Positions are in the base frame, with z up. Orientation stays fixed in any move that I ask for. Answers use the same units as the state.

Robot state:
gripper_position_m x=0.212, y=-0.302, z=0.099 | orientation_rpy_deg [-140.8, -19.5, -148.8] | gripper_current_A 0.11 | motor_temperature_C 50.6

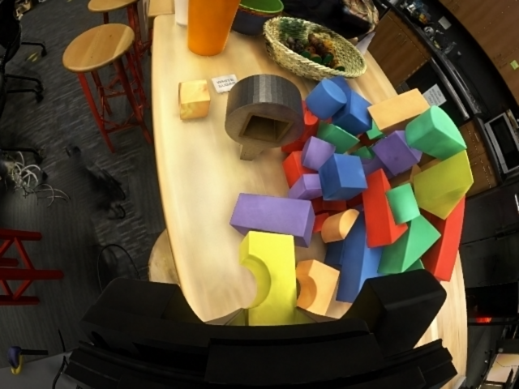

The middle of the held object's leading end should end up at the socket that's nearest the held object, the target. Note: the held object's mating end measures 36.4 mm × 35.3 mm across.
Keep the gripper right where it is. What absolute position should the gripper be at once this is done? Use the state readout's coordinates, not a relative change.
x=0.212, y=-0.302, z=0.099
